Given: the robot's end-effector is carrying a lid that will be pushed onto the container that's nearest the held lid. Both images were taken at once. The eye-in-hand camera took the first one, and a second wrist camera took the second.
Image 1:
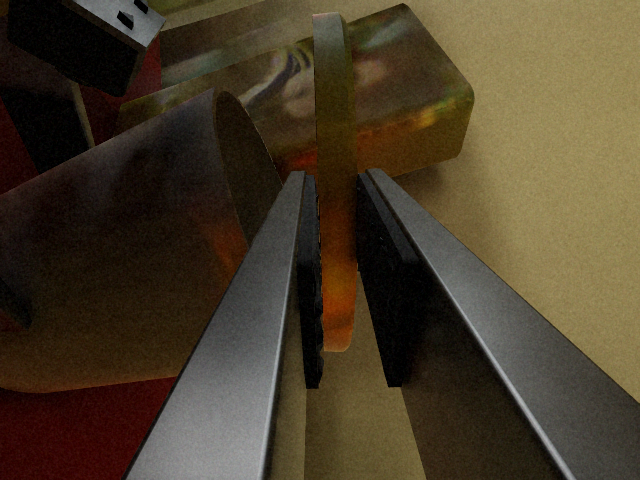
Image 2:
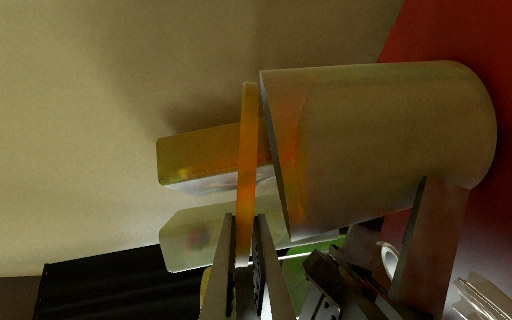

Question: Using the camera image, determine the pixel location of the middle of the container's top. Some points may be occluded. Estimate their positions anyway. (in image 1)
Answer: [282, 233]

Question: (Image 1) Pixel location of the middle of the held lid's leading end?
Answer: [318, 207]

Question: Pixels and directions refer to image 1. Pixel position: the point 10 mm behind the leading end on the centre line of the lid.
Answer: [340, 206]

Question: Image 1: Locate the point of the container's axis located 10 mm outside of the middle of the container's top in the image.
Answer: [301, 227]

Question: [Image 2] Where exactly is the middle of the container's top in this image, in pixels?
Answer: [274, 158]

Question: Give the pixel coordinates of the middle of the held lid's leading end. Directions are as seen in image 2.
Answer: [250, 175]

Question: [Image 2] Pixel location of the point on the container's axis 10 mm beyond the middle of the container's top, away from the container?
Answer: [262, 161]

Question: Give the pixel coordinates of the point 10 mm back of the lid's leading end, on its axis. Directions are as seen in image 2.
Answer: [237, 174]

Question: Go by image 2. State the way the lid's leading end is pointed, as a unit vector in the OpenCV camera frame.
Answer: [1.00, 0.05, 0.07]

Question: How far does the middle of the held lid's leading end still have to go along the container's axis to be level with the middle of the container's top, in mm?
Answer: 21 mm

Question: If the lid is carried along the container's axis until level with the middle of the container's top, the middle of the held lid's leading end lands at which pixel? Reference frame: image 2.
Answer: [276, 170]

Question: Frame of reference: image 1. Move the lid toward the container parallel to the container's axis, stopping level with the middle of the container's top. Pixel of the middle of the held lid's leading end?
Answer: [275, 220]

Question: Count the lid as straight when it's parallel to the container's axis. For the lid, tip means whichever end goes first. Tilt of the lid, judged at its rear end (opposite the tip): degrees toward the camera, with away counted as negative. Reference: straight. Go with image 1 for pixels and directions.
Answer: -4°

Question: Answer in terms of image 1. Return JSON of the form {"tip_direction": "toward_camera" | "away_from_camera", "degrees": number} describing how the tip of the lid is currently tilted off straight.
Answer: {"tip_direction": "toward_camera", "degrees": 4}

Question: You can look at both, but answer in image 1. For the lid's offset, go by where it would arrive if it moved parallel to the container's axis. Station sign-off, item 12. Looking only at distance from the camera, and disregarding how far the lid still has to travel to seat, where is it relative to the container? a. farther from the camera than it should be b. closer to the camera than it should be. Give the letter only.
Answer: b

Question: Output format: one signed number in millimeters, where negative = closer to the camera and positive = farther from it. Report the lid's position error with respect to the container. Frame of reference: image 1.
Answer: -6

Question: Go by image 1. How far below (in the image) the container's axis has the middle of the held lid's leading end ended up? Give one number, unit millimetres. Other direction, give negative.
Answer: -7

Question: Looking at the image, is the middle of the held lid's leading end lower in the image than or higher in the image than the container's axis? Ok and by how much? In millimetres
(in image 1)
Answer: Higher, 7 mm

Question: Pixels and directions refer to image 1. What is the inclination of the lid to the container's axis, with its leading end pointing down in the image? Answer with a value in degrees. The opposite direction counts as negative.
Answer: -15

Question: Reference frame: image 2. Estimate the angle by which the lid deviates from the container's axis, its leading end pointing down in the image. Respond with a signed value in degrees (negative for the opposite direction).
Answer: 14
